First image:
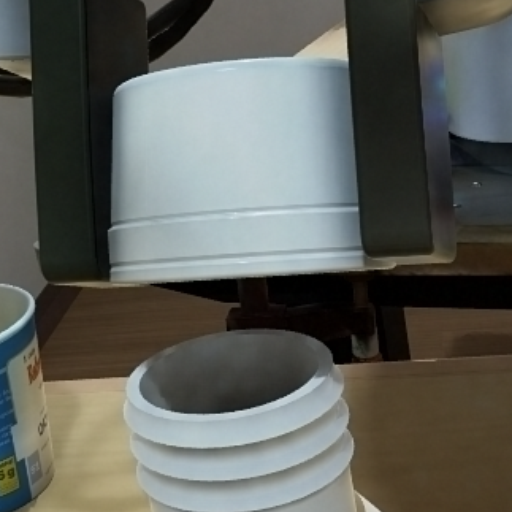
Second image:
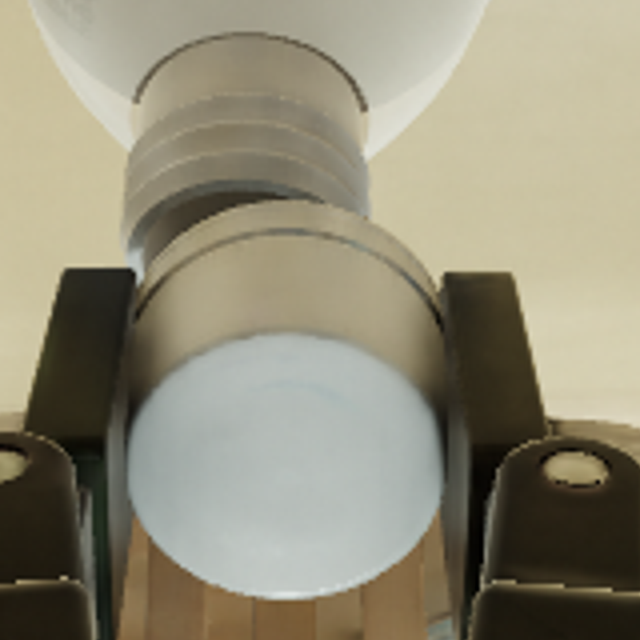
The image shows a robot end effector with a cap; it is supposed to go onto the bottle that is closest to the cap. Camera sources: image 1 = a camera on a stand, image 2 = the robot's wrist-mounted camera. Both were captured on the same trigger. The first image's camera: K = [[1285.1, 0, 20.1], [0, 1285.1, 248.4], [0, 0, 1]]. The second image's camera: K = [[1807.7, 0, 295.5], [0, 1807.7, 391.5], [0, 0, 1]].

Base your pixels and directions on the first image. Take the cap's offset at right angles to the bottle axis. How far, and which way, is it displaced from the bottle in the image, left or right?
4.7 mm right

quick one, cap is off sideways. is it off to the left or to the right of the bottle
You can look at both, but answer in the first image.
to the right

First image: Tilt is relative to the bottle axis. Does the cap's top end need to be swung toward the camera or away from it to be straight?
The top end needs to be swung toward the camera.

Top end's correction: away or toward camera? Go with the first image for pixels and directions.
toward

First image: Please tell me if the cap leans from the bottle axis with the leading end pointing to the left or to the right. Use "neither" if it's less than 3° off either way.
left

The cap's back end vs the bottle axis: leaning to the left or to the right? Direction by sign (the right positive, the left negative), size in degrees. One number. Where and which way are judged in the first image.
+7

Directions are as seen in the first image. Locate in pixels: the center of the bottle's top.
(227, 371)

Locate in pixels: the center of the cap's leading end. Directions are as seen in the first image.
(250, 277)

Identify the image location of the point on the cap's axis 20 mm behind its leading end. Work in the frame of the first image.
(239, 106)

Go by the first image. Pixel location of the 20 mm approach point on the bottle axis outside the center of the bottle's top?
(198, 216)

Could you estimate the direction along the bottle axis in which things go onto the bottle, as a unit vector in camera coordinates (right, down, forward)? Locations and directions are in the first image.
[0.22, 0.93, 0.30]

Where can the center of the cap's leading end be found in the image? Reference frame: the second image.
(287, 347)

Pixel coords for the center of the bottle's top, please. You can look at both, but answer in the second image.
(244, 263)

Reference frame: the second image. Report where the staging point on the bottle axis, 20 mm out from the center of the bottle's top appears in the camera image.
(239, 414)

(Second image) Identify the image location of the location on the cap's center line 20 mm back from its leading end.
(285, 454)

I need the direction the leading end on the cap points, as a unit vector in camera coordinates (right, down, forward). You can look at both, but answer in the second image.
[0.01, -0.51, 0.86]

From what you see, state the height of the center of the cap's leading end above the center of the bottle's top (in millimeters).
11.9 mm

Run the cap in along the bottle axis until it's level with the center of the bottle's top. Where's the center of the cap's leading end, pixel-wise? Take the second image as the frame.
(289, 260)

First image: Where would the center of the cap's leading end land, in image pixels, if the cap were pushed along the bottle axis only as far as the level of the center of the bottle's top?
(266, 368)
